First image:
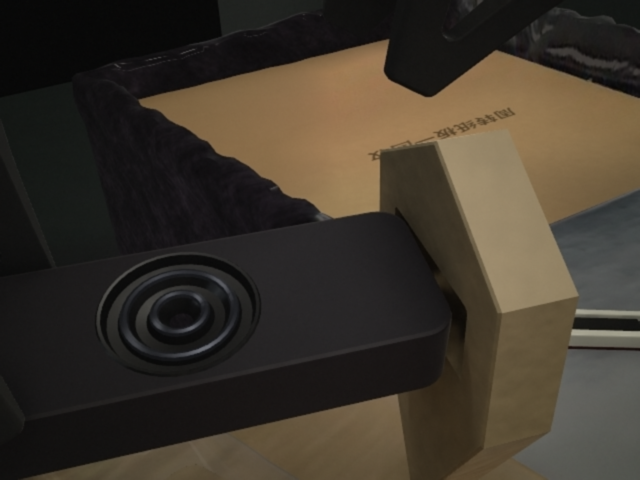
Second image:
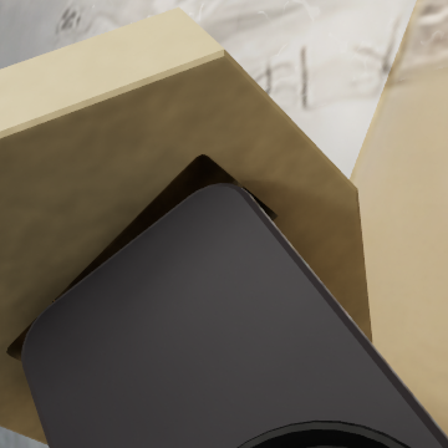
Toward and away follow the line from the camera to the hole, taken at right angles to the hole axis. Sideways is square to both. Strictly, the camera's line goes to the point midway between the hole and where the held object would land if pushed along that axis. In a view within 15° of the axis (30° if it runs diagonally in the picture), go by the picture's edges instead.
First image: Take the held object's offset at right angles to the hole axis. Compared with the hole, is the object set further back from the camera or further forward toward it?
Further forward
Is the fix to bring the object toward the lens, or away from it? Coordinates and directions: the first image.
Away from the lens, 0.9 mm.
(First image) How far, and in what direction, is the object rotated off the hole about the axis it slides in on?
8 degrees clockwise
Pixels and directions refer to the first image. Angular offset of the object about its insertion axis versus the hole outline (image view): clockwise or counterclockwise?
clockwise
